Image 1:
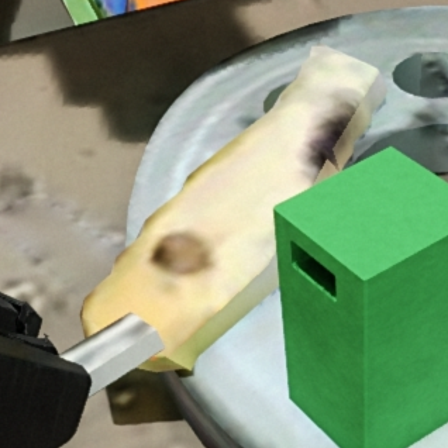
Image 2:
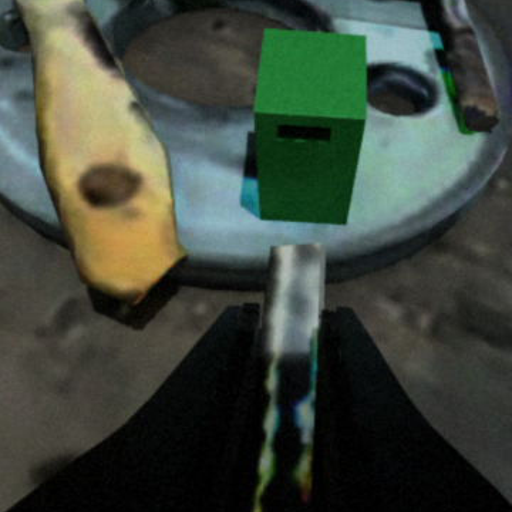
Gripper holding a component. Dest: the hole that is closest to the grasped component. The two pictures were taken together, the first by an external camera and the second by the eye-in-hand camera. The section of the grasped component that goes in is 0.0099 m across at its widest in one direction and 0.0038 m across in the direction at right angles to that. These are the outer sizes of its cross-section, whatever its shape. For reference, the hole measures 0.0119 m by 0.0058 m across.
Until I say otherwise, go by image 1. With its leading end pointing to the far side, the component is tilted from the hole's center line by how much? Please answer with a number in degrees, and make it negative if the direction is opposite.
-4
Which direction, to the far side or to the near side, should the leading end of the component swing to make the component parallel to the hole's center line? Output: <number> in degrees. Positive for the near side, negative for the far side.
-4
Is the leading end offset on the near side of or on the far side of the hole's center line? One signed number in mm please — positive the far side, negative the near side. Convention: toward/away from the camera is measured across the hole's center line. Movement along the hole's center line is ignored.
-5.0
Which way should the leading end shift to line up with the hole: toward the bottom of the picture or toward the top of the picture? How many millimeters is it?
down, 4.0 mm
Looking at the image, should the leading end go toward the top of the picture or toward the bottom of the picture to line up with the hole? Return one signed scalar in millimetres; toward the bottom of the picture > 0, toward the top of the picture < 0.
4.0
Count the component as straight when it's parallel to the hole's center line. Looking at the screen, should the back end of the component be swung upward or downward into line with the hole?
upward
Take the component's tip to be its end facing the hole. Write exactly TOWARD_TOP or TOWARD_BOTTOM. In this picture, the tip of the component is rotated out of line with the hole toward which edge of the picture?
TOWARD_TOP
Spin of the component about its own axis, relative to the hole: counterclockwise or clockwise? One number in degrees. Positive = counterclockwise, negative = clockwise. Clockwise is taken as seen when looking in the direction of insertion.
20
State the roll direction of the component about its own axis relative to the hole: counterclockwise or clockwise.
counterclockwise
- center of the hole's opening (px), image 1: (313, 270)
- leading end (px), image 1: (148, 329)
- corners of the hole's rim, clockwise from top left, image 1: (290, 238), (335, 275), (336, 303), (292, 266)
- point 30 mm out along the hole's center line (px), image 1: (155, 355)
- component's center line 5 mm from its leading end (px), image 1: (119, 346)
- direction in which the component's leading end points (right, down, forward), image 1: [0.82, -0.53, 0.21]
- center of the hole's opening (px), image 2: (303, 134)
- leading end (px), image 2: (298, 247)
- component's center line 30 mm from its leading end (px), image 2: (285, 428)
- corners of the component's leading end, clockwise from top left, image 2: (270, 245), (320, 242), (326, 249), (277, 252)
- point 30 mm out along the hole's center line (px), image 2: (294, 260)
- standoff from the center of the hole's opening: 30.3 mm
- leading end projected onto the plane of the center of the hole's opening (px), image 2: (307, 116)
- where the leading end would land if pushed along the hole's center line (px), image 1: (313, 241)
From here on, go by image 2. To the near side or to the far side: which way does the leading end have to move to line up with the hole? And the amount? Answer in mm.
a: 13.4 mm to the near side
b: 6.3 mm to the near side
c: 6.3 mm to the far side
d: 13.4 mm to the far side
c
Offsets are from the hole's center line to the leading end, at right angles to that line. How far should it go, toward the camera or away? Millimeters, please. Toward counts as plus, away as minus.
-6.3 mm
